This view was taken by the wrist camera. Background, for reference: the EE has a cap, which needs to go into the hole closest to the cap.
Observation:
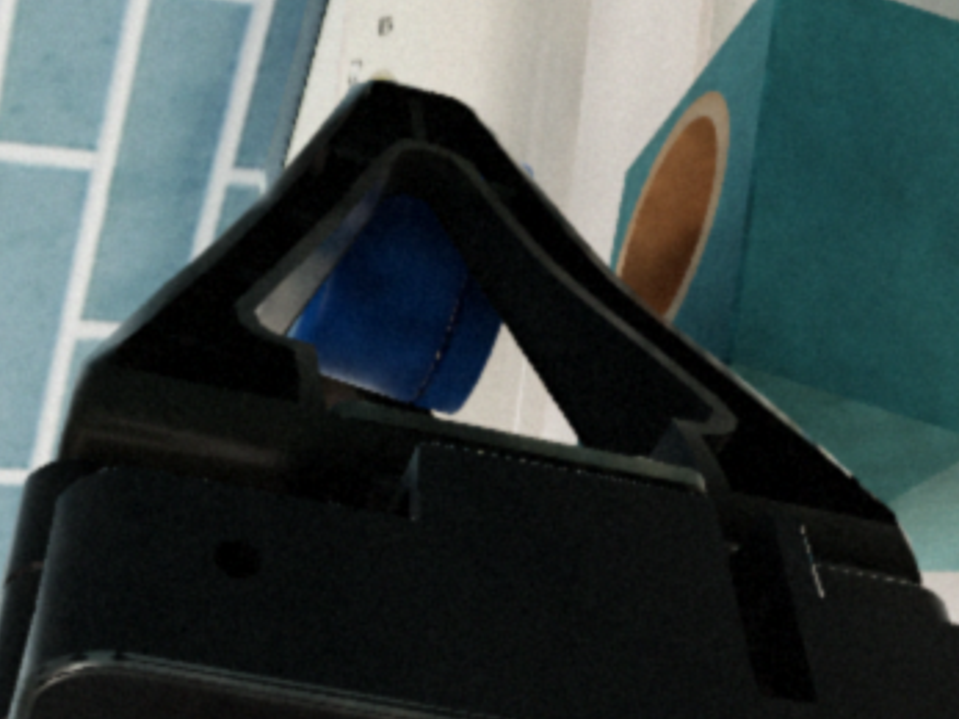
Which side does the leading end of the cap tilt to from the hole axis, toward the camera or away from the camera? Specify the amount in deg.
0°

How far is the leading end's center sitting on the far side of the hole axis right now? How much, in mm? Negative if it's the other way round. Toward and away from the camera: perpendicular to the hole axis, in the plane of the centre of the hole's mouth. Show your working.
Leading end at (489, 289), hole at (663, 234)
Gap along the axis ≈ 23.0 mm
Pushed straight in, it lands at (677, 349)
Its miss has a component of 49.4 px toward the camera
Scale that way ≈ 2.28 px/mm
Offset = 49.4 / 2.28 = 21.7 mm
=> -21.7

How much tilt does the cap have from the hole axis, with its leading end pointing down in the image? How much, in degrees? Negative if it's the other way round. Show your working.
Leading end at (489, 289)
10 mm back along its center line: (406, 264)
If it were straight, that would be at (406, 264)
The difference has a component of 0.6 px down in the image
At about 8.67 px/mm, that's 0.6 / 8.67 = 0.1 mm
Its tail end leans asin(0.1 / 10) = 1° that way, so its leading end points up in the image
=> -1

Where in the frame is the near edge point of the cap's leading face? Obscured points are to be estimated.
(510, 302)

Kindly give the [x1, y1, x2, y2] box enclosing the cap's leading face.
[446, 164, 535, 415]

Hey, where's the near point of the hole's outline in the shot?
(698, 240)

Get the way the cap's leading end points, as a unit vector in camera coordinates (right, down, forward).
[0.96, 0.29, 0.03]

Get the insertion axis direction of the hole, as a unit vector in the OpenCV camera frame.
[0.95, 0.30, 0.03]
